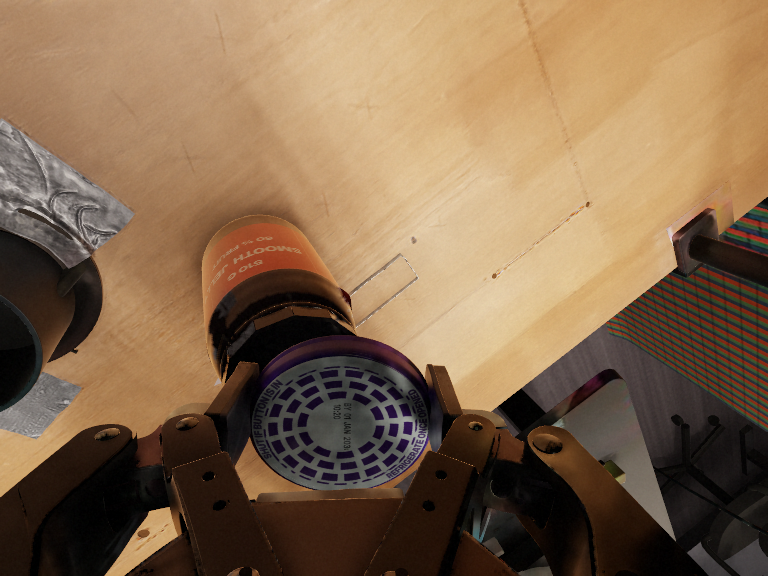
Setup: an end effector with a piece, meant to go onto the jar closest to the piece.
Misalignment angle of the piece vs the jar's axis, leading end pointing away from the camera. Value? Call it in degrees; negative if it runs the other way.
5
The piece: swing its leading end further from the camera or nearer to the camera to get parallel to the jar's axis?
nearer
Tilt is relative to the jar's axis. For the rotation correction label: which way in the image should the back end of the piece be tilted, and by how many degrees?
Right, 17°
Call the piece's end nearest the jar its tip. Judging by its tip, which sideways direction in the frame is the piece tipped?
Right
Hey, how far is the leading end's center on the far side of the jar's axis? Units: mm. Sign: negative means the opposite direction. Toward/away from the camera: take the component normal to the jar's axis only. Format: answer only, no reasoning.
-1
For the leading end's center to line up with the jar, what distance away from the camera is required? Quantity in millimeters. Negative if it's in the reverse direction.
1
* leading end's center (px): [342, 411]
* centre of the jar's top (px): [298, 377]
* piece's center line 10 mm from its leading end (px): [341, 430]
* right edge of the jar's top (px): [364, 349]
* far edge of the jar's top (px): [318, 425]
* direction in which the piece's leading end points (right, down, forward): [-0.06, -0.43, 0.90]
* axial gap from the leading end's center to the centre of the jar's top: 30 mm
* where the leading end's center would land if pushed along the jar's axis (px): [322, 365]
